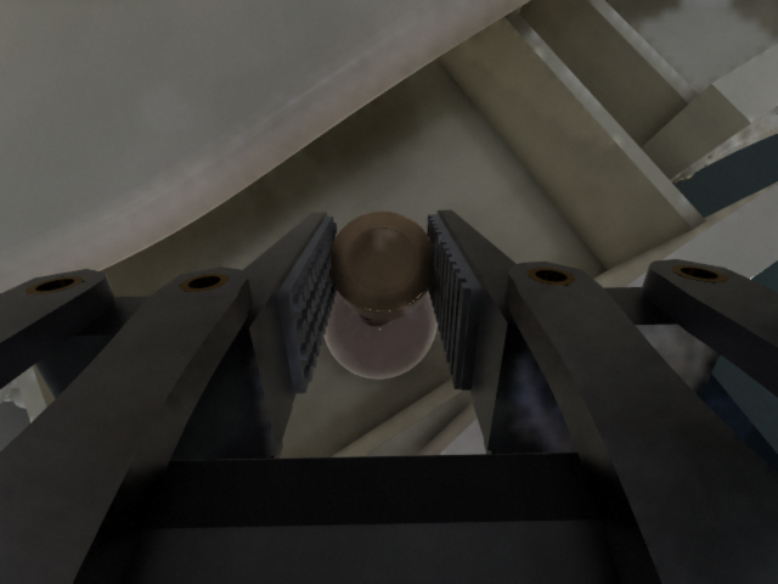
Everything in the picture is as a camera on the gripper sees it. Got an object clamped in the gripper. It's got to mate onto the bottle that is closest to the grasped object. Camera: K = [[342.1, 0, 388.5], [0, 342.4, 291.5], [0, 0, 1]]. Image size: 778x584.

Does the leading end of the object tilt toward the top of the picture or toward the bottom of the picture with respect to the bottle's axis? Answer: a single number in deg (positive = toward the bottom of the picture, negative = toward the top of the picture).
+1
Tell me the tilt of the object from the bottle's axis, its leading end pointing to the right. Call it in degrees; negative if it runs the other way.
-1
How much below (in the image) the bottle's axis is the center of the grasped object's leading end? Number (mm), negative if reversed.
+5.9
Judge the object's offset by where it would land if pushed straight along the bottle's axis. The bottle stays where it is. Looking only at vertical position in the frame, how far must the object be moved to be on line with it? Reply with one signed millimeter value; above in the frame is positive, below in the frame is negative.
+5.9 mm
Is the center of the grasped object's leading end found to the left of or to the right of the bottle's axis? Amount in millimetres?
7.2 mm right
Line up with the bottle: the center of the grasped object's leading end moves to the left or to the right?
left
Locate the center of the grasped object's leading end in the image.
[383, 274]
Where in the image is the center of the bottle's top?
[373, 296]
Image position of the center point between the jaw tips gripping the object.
[382, 250]
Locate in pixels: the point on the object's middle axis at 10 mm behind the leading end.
[382, 264]
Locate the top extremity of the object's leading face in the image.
[383, 231]
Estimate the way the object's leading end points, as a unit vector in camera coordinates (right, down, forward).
[0.00, 0.24, 0.97]
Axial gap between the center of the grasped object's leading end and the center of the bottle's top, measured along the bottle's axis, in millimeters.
Hard to tell from nearly end-on: about 52 to 70 mm. A look from the side would help.
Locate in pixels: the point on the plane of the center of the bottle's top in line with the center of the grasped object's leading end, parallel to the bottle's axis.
[387, 308]
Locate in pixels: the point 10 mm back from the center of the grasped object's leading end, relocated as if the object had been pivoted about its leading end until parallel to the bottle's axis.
[381, 265]
